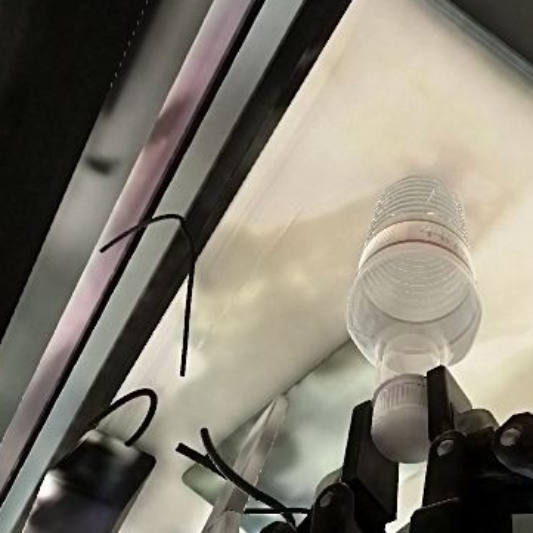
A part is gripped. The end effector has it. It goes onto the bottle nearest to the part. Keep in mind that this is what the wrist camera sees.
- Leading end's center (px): [409, 404]
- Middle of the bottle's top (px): [410, 377]
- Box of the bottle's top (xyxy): [380, 352, 440, 401]
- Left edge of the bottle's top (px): [380, 376]
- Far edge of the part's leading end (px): [408, 433]
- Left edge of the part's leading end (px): [371, 402]
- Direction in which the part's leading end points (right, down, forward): [0.05, -0.43, 0.90]
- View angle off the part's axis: 39 degrees
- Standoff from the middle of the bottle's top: 10.4 mm
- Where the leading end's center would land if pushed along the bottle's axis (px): [410, 386]
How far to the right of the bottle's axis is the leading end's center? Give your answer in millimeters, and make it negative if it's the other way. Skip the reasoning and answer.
+0.3
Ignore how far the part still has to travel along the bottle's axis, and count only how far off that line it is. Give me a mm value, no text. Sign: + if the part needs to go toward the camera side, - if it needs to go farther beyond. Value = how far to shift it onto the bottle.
3.7
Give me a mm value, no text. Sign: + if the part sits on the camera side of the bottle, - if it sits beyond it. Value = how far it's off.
-3.7
